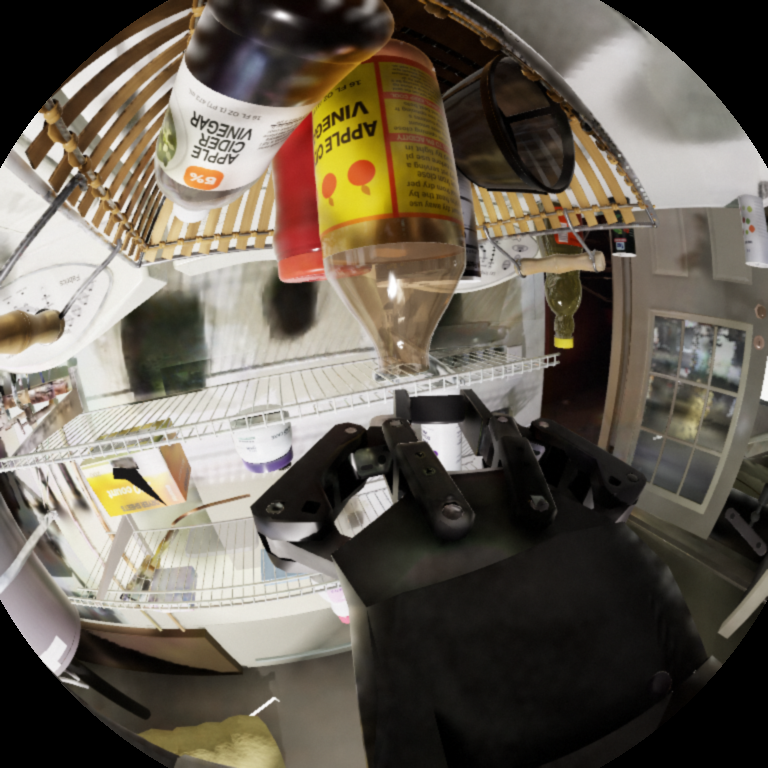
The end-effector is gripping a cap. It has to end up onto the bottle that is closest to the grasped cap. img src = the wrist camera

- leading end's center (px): (436, 396)
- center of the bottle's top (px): (404, 368)
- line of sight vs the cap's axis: 88.4 deg
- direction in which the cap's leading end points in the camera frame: [-0.02, -1.00, 0.07]
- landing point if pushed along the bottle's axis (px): (435, 366)
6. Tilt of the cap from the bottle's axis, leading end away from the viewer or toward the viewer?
away
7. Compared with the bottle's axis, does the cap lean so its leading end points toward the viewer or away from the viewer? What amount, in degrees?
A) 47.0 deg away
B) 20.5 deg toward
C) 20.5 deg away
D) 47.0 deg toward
C
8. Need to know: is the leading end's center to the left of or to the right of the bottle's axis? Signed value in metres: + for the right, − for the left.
0.0159
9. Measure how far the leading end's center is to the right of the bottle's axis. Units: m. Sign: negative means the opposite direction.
0.0159
